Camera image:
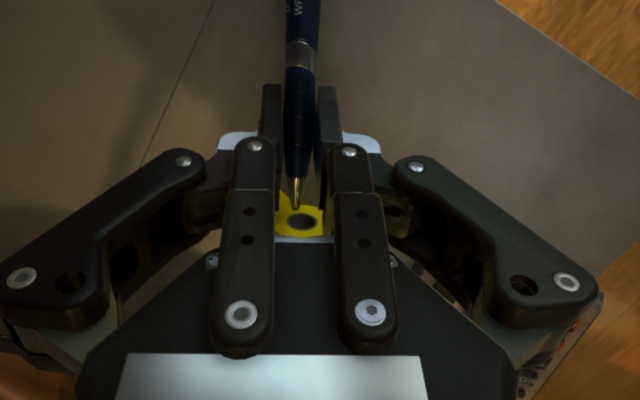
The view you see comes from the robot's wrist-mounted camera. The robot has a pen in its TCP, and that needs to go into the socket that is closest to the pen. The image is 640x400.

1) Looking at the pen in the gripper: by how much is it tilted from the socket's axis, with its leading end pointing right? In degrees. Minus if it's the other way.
0.5
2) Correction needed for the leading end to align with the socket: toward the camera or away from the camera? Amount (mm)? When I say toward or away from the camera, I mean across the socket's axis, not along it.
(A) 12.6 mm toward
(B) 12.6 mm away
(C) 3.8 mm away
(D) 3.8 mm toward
D
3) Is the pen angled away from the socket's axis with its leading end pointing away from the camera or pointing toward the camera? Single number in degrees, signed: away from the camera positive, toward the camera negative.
-3.4
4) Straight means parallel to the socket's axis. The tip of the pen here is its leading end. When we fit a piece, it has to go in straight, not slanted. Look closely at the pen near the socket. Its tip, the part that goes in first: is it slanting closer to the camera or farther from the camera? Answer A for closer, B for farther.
A
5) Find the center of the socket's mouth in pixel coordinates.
(302, 221)
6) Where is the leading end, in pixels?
(295, 209)
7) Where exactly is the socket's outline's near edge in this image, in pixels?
(301, 229)
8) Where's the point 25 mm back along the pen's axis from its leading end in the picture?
(297, 147)
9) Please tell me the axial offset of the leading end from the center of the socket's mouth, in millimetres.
3.0
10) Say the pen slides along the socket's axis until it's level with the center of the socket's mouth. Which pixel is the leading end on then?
(295, 215)
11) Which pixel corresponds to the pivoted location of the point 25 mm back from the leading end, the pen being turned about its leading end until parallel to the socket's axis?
(298, 149)
